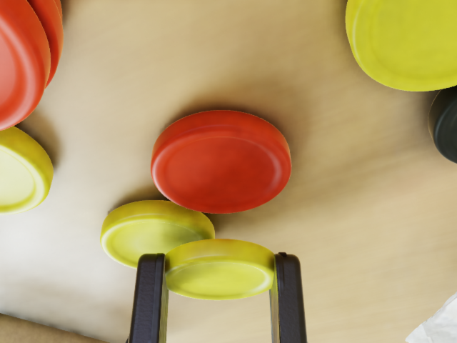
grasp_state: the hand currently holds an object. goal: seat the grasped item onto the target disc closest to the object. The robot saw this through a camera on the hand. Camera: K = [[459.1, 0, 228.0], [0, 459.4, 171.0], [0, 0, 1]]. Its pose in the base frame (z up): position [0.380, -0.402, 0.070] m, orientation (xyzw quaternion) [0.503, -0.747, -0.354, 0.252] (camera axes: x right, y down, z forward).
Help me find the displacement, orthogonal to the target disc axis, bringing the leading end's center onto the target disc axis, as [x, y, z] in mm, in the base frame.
[6.6, 15.9, 0.0]

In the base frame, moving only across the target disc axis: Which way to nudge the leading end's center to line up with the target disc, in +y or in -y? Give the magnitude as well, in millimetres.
+y, 16 mm

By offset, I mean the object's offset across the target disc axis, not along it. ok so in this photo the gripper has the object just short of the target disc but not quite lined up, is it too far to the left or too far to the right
too far to the right

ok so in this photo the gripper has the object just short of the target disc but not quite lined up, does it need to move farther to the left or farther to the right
farther to the left

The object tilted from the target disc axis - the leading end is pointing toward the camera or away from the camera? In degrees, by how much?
toward, 5°

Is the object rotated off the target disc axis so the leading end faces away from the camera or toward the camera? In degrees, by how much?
toward, 5°
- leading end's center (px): (219, 262)
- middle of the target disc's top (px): (157, 247)
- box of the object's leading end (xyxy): [161, 237, 278, 282]
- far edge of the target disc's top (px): (159, 273)
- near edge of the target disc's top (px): (155, 216)
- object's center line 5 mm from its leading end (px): (219, 279)
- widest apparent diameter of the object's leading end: 117 px
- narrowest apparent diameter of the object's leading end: 45 px
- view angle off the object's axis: 68°
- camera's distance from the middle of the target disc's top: 13.1 cm
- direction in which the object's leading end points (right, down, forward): [-0.02, -0.83, 0.55]
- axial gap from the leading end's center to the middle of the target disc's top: 5 mm
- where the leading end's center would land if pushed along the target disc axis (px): (219, 247)
